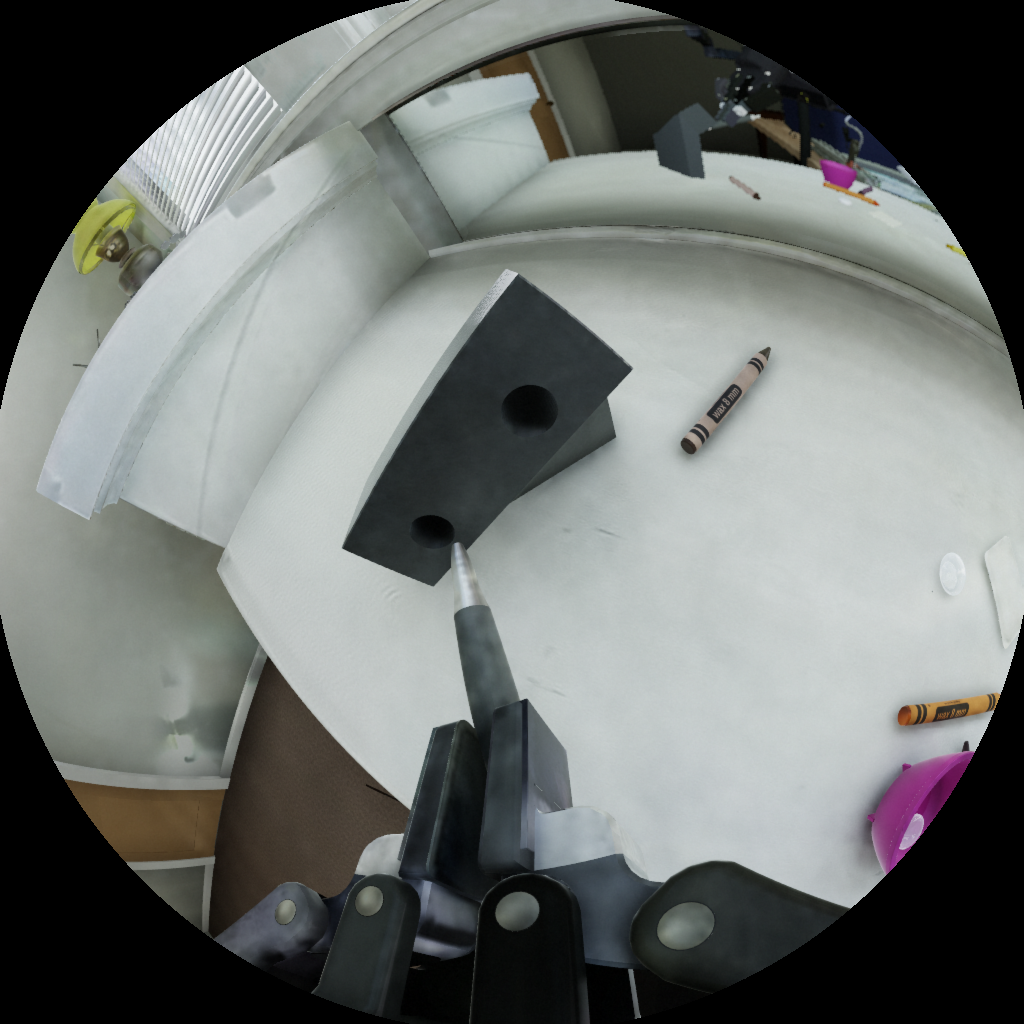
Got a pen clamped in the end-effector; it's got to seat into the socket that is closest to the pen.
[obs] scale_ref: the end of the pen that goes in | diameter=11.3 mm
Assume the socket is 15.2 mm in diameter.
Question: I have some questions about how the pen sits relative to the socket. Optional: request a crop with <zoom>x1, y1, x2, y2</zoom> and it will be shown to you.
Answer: <zoom>350, 450, 580, 680</zoom>
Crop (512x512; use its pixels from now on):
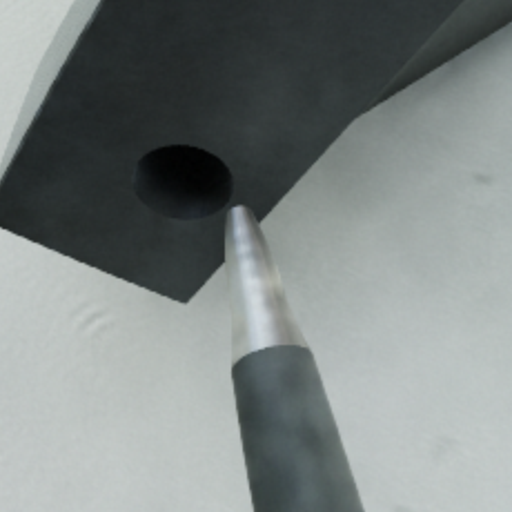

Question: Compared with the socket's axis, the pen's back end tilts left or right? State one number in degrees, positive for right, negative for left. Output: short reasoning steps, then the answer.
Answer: Leading end at [238, 212]
30 mm back along its center line: [284, 413]
If it were straight, that would be at [234, 403]
The difference has a component of 52.1 px right
At about 8.84 px/mm, that's 52.1 / 8.84 = 5.9 mm
Its back end leans asin(5.9 / 30) = 11° that way, so its leading end points left
So: 11

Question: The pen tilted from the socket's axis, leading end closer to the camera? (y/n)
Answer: Yes

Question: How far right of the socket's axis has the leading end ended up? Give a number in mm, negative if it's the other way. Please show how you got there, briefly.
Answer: Leading end at [238, 212], socket at [182, 183]
Gap along the axis ≈ 9.8 mm
Pushed straight in, it lands at [240, 164]
Its miss has a component of 56.3 px right
Scale that way ≈ 6.8 px/mm
Offset = 56.3 / 6.8 = 8.3 mm
So: 8.3

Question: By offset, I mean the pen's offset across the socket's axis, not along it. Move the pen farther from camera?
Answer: Yes

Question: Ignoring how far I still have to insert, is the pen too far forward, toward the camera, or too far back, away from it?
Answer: It's too far forward.

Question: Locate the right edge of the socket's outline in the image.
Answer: [233, 188]

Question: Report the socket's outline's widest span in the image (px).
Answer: 102

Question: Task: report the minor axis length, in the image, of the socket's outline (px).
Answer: 74
